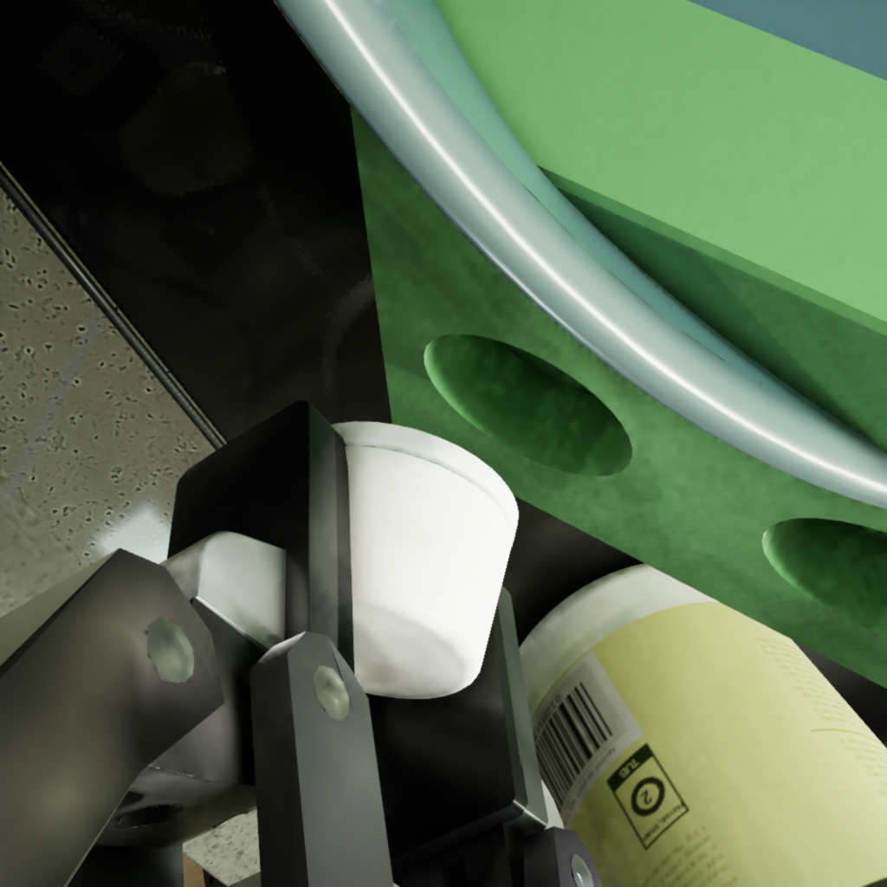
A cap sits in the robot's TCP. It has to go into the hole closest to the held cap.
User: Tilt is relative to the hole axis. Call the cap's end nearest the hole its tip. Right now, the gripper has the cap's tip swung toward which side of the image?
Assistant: Left

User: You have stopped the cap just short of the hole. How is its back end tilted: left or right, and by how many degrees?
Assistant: Right, 12°

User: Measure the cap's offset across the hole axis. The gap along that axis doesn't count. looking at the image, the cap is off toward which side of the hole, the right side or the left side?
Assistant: the left side

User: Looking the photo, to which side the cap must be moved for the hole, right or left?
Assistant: Right

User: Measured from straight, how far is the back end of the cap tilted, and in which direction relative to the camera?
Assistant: 14°, toward the camera

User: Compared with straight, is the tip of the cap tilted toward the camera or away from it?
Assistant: The tip is tilted 14° away from the camera.

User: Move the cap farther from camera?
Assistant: Yes

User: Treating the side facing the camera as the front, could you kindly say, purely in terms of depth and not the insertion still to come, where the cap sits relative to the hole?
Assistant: In front of it
